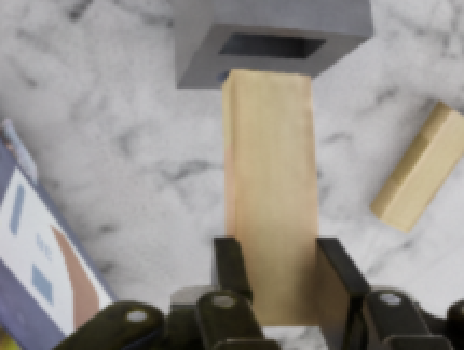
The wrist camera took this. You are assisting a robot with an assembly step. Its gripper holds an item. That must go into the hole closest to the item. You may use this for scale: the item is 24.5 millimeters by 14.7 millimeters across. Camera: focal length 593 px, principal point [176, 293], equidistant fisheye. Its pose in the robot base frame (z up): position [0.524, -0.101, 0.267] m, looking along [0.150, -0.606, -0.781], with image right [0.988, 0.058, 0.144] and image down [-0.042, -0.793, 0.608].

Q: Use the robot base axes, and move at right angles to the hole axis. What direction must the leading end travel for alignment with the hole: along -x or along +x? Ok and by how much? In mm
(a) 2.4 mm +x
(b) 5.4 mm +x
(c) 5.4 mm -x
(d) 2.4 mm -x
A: a

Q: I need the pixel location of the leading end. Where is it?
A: [265, 80]

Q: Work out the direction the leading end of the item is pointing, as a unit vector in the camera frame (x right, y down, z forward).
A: [-0.01, -1.00, 0.02]

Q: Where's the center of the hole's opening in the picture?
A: [271, 46]

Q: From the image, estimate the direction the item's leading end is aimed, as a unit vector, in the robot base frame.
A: [0.04, 0.78, -0.63]

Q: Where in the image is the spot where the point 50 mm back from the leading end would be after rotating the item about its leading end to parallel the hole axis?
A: [272, 243]

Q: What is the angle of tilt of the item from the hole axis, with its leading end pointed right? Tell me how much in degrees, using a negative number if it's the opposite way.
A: 0

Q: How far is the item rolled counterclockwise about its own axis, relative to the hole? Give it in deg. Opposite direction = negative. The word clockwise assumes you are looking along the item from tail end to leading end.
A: 1

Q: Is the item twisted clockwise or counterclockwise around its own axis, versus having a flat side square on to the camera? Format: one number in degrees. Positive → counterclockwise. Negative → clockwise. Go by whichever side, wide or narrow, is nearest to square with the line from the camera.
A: -17

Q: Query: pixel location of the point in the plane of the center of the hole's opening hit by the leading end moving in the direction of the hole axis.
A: [263, 46]

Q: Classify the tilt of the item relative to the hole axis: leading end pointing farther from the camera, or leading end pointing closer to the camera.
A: Farther

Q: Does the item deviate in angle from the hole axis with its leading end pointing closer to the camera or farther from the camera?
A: Farther

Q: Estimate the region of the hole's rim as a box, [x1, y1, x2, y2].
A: [217, 32, 328, 59]

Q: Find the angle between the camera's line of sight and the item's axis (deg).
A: 68°

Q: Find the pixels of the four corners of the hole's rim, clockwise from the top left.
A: [232, 32], [328, 40], [305, 59], [217, 54]

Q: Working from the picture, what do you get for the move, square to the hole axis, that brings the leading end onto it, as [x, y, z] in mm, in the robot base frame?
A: [2.4, 0.3, 0.4]
